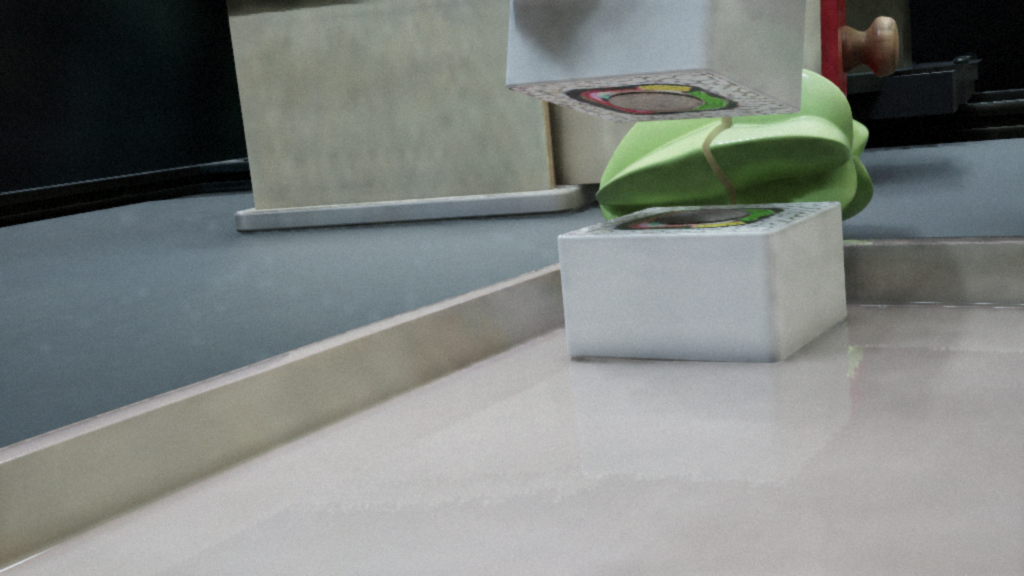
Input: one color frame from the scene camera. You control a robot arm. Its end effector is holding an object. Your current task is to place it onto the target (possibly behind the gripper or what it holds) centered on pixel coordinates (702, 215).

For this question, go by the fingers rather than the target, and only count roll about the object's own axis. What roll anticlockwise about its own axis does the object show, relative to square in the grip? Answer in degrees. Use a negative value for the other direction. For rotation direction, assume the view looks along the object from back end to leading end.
6
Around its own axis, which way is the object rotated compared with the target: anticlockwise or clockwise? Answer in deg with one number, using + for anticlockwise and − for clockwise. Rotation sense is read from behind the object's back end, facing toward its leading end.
-3
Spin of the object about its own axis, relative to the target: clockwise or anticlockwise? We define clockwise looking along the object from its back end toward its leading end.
Clockwise
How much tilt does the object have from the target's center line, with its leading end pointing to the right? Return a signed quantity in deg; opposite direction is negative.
-7
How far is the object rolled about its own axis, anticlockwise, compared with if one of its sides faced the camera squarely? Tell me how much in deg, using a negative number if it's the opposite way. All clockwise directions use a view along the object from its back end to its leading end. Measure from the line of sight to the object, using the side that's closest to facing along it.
-29
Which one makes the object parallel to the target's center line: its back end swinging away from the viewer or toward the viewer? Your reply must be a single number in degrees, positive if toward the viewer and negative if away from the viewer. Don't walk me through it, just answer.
12
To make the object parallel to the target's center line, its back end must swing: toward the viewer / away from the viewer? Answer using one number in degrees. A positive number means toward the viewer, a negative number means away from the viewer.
12
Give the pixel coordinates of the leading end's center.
(655, 103)
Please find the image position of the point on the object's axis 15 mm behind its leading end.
(659, 14)
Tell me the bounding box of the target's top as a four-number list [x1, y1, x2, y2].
[551, 197, 845, 233]
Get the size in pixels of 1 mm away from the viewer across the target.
0.7
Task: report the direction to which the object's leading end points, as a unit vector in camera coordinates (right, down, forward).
[-0.06, 1.00, -0.02]
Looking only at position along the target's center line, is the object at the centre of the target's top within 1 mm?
No
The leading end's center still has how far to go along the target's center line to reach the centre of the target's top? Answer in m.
0.0192 m
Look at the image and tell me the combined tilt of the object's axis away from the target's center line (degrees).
14°
